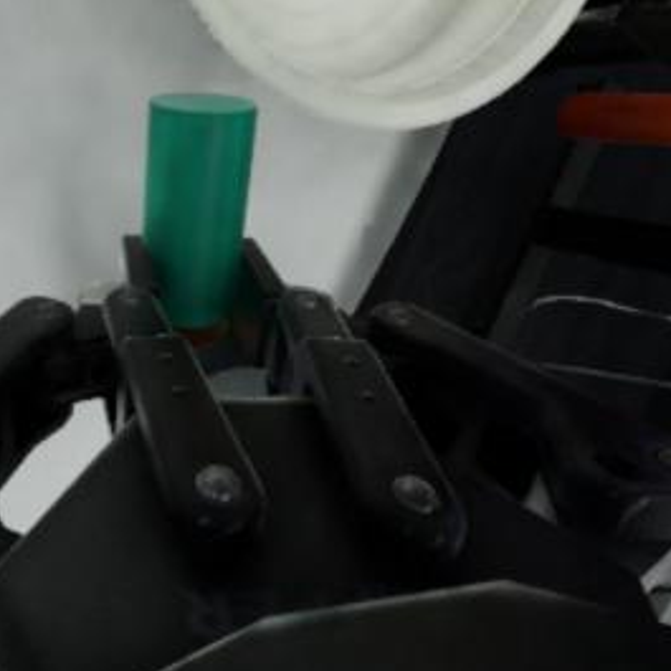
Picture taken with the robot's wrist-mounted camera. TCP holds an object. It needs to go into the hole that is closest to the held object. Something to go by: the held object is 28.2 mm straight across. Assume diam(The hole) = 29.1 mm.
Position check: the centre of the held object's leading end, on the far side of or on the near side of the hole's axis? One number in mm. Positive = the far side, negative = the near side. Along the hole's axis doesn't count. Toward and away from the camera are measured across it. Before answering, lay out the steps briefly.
Leading end at (186, 302), hole at (178, 315)
Gap along the axis ≈ 5.1 mm
Pushed straight in, it lands at (185, 316)
Its miss has a component of 0.4 px to the near side
Scale that way ≈ 2.01 px/mm
Offset = 0.4 / 2.01 = 0.2 mm
=> -0.2

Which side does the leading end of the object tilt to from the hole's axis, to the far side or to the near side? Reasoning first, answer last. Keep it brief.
If it were straight, the object would be seen about 55° from end-on
It's seen about 60° from end-on
Its back end leans 60 - 55 = 5° to the far side, so its leading end points to the near side
=> Near side
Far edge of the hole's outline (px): (180, 288)
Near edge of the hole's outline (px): (177, 347)
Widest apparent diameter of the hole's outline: 97 px
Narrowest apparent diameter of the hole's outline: 59 px
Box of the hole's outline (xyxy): [130, 288, 228, 347]
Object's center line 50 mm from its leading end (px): (199, 137)
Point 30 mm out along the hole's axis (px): (183, 228)
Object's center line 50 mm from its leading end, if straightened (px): (195, 142)
